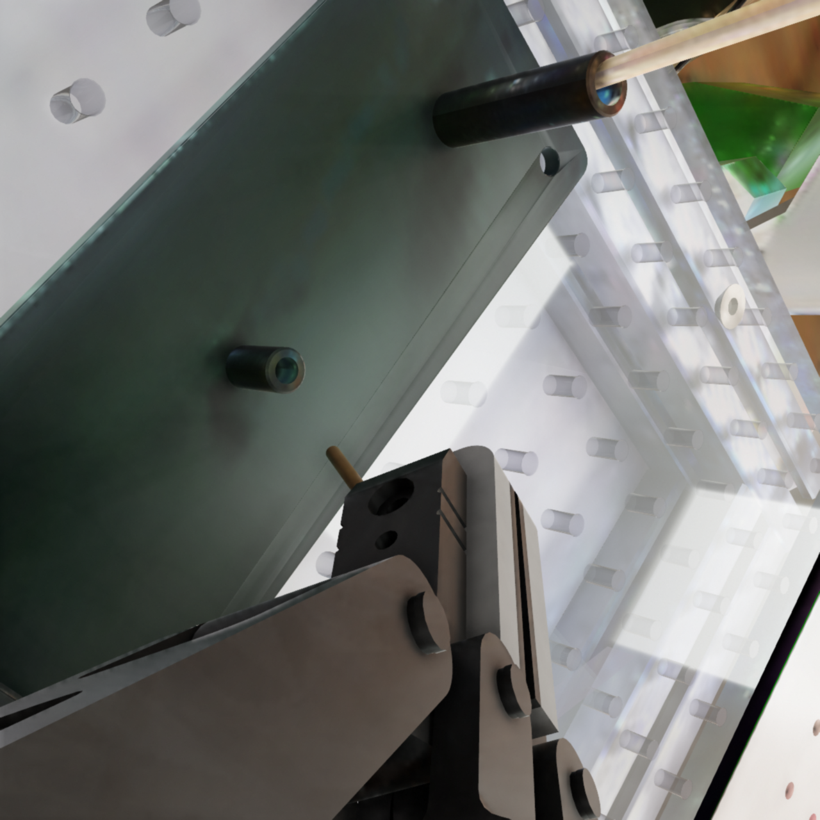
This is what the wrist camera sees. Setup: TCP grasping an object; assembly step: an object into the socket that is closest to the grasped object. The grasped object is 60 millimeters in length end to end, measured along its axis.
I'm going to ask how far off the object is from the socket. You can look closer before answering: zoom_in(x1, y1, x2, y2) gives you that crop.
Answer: zoom_in(230, 280, 480, 530)
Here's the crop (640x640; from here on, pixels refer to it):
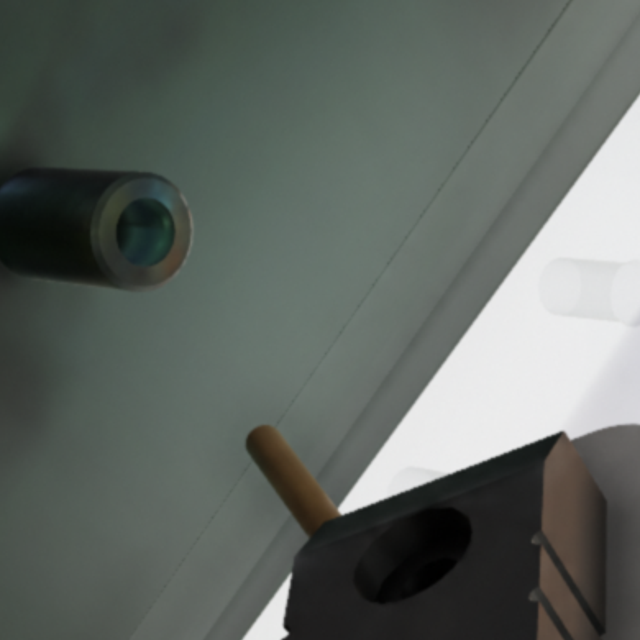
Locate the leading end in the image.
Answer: [262, 440]
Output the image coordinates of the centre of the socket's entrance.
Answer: [145, 232]
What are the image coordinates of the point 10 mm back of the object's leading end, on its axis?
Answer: [307, 502]
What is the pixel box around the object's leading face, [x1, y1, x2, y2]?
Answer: [244, 423, 279, 457]
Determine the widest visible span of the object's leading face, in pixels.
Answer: 38 px
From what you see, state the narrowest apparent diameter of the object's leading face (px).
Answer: 32 px
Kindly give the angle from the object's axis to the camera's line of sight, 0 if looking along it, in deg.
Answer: 29 deg
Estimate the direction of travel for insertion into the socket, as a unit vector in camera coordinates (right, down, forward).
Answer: [-0.64, -0.08, 0.76]
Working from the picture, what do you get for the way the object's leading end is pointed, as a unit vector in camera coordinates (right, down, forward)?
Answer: [-0.36, -0.35, 0.86]
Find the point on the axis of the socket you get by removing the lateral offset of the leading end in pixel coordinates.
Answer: [185, 235]
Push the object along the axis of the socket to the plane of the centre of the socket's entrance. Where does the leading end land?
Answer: [222, 432]
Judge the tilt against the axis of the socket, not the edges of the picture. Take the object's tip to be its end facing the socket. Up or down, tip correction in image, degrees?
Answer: Down 18°
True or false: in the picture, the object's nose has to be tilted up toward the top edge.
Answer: False
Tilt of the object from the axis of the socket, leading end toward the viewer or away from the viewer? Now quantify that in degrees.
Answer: Away, 15 deg
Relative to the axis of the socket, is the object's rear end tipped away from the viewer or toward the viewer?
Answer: Toward
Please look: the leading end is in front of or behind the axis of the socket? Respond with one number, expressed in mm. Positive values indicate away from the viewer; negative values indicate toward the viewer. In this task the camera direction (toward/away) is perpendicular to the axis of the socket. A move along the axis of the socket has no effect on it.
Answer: 8.3
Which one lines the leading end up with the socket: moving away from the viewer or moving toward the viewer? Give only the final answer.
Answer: Toward
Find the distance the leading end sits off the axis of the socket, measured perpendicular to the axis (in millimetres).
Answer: 15.1 mm
